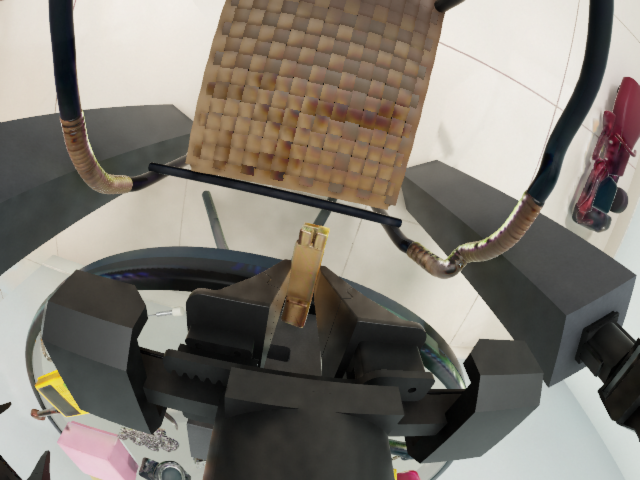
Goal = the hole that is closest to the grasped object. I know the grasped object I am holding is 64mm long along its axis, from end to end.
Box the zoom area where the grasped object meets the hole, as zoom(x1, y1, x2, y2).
zoom(160, 240, 350, 430)
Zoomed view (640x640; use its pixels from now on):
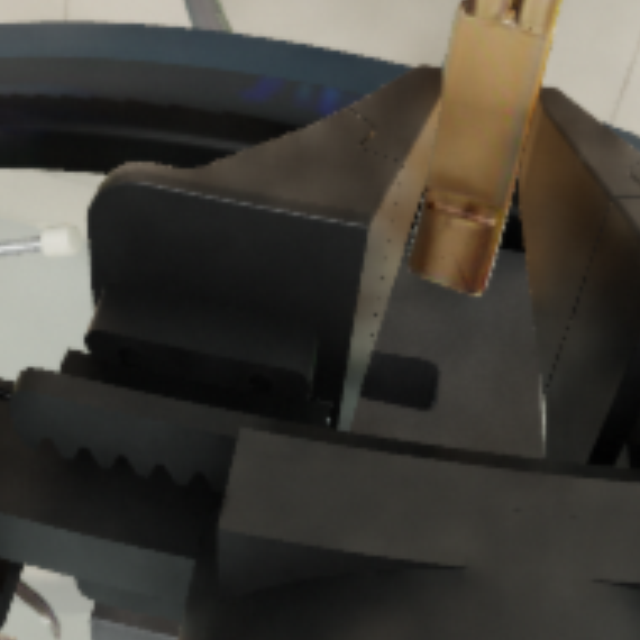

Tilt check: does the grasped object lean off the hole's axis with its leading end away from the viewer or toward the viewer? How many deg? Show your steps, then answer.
If it were straight, the grasped object would be seen about 52° from end-on
It's seen about 47° from end-on
Its rear end leans 52 - 47 = 5° toward the viewer, so its leading end points away from the viewer
Answer: 5 degrees away

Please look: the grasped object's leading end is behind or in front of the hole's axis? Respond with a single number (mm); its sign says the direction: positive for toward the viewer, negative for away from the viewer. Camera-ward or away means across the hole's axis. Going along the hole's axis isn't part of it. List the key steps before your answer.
Leading end at (449, 272), hole at (394, 379)
Gap along the axis ≈ 31.2 mm
Pushed straight in, it lands at (421, 391)
Its miss has a component of 5.7 px toward the viewer
Scale that way ≈ 3.42 px/mm
Offset = 5.7 / 3.42 = 1.7 mm
Answer: 1.7

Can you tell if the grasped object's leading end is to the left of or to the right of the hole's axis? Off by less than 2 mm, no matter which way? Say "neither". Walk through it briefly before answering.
Leading end at (449, 272), hole at (394, 379)
Gap along the axis ≈ 31.2 mm
Pushed straight in, it lands at (421, 391)
Its miss has a component of 29.1 px to the right
Scale that way ≈ 5.05 px/mm
Offset = 29.1 / 5.05 = 5.8 mm
Answer: Right
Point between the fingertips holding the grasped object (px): (492, 95)
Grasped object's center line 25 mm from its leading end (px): (474, 165)
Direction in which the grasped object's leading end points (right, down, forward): [-0.22, 0.86, 0.46]
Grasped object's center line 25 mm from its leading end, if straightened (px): (476, 158)
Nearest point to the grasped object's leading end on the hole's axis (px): (419, 259)
